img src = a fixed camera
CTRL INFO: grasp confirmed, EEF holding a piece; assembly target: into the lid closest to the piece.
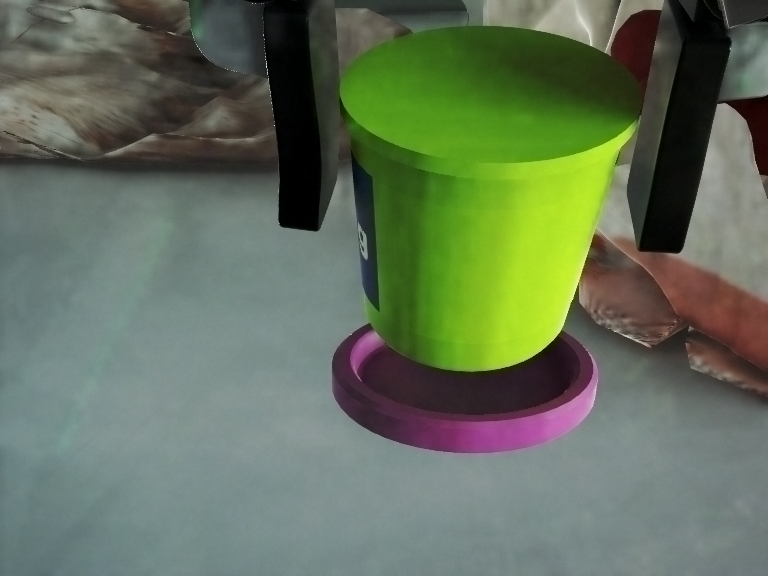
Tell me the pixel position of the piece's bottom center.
[464, 307]
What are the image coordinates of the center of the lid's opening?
[463, 358]
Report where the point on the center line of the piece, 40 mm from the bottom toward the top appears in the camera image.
[476, 122]
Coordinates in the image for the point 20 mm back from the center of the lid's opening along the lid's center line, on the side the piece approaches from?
[467, 262]
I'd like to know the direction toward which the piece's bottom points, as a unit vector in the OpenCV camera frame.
[0.01, 0.77, 0.64]
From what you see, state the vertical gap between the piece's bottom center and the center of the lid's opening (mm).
10.6 mm
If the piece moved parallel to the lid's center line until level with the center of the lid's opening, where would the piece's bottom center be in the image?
[462, 357]
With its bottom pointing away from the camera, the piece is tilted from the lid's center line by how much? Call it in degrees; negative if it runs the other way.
16
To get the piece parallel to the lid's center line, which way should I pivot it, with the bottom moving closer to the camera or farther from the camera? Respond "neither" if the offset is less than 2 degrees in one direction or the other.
closer
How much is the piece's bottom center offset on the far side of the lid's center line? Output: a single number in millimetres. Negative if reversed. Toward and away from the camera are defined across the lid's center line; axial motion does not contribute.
0.3
